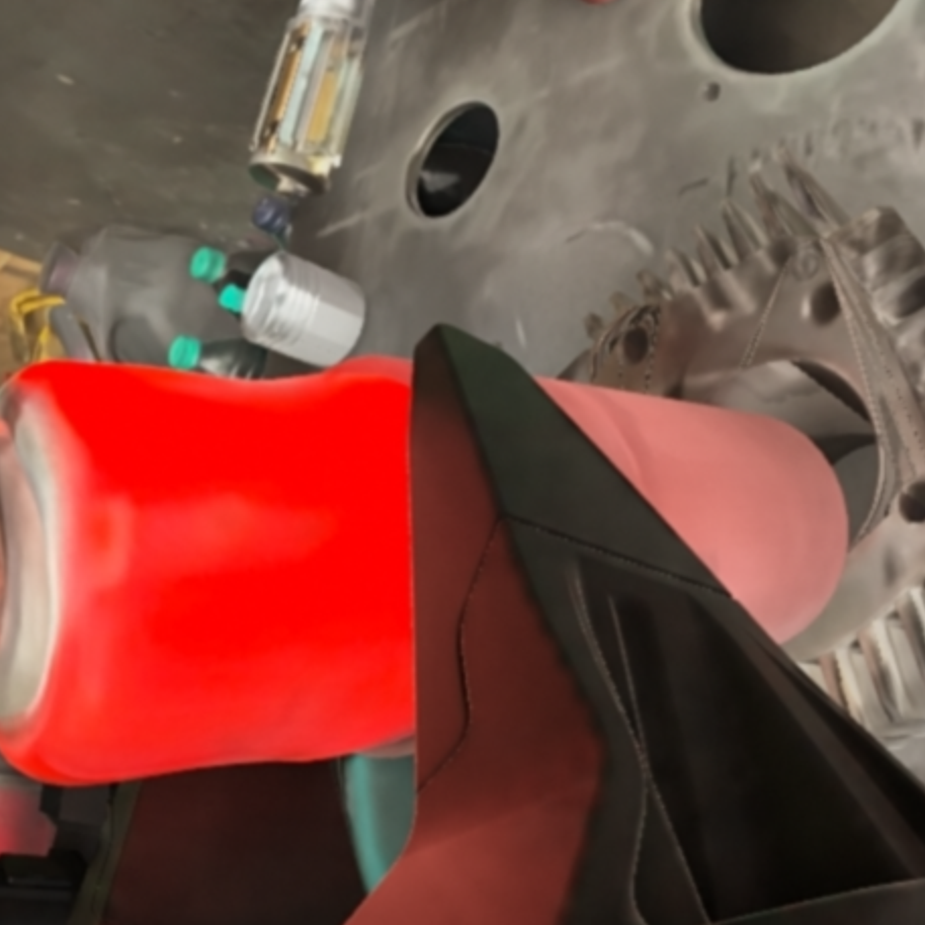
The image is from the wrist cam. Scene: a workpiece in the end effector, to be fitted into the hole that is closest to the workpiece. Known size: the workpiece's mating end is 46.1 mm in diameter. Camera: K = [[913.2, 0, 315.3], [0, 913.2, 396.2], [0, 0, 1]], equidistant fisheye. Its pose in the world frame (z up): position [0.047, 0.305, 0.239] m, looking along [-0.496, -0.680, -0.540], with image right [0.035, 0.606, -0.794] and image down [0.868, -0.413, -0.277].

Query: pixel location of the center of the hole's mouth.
(769, 473)

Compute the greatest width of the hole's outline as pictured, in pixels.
235 px

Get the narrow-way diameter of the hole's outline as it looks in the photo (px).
199 px

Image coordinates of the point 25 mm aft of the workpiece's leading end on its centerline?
(675, 538)

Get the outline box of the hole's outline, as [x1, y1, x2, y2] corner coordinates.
[672, 359, 877, 591]

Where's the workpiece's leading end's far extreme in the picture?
(646, 492)

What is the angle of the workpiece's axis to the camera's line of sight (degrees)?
27 degrees

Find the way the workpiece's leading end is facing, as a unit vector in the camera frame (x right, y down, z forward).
[0.80, 0.08, 0.60]

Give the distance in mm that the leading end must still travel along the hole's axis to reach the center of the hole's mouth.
8.0 mm

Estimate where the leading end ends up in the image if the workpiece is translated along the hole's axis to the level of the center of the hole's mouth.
(756, 539)

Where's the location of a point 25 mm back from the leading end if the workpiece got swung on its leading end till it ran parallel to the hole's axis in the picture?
(673, 508)

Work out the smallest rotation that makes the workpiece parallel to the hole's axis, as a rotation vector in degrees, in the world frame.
[-3, -12, 0]

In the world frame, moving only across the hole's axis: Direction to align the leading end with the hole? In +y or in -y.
+y

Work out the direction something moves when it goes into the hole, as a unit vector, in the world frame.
[0.00, 0.00, -1.00]

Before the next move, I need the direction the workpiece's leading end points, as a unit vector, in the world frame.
[-0.20, 0.04, -0.98]

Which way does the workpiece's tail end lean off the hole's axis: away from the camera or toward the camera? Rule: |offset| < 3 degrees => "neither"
toward

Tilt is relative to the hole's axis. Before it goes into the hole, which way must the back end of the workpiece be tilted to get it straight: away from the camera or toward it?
The back end must be tilted 6° away from the camera.

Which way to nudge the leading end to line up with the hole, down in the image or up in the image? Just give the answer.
up

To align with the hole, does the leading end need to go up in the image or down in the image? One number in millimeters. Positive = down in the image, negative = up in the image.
-13.2

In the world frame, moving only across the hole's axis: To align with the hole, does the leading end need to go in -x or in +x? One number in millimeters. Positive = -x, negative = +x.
12.1

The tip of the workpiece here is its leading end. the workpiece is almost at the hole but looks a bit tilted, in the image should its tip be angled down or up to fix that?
its tip should be angled down.

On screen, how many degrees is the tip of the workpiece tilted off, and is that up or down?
10°, up
